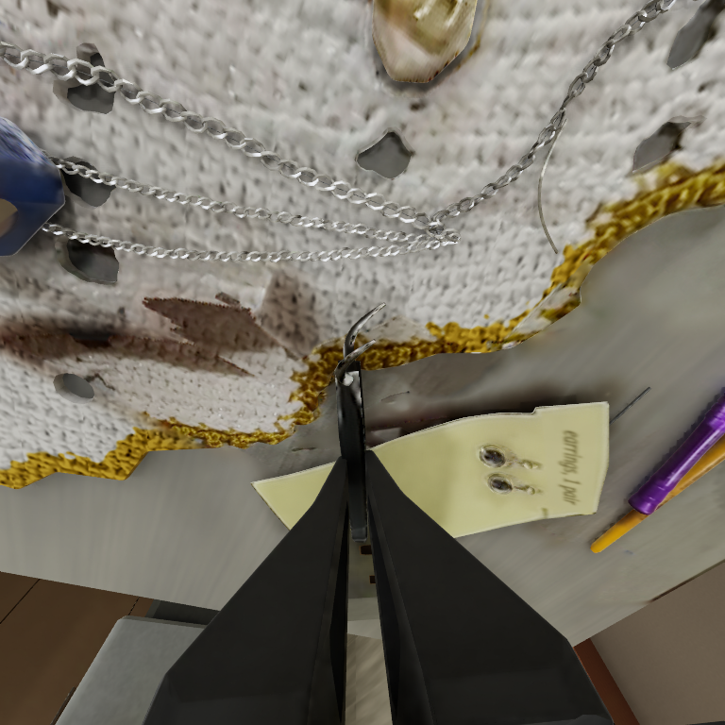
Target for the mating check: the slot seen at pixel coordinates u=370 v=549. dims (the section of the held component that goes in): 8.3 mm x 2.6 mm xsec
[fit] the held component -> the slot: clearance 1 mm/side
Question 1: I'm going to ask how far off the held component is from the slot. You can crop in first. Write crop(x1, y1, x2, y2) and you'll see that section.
crop(300, 480, 400, 580)
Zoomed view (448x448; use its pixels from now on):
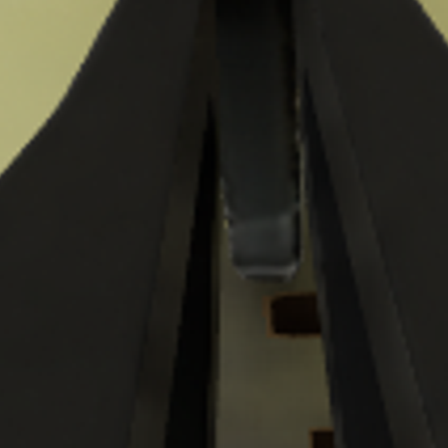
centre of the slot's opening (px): (314, 313)
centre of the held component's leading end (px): (267, 272)
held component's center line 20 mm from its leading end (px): (262, 182)
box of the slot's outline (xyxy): [270, 292, 359, 335]
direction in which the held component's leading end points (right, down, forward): [0.02, 0.83, 0.55]
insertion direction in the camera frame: [-0.04, 0.90, 0.44]
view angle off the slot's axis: 30°
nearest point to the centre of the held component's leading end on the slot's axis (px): (320, 259)
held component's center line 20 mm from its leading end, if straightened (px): (274, 158)
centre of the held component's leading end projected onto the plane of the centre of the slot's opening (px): (264, 326)
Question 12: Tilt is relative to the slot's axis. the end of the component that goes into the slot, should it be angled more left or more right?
left
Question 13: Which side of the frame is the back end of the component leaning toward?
Left
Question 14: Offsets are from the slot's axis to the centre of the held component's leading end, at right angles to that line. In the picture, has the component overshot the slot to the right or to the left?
It has overshot to the left.
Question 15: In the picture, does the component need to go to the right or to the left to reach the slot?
It needs to go to the right.
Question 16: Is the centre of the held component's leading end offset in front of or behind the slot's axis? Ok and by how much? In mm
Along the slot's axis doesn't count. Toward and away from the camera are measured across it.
in front, 2.1 mm
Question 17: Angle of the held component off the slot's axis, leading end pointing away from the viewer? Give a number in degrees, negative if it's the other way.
+7
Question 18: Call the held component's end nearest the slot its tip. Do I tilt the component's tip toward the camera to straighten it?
Yes.
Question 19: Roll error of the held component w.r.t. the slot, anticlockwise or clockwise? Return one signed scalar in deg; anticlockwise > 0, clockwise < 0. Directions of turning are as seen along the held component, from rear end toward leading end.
-8
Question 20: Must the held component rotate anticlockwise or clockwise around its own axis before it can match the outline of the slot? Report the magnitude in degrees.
anticlockwise, 8°
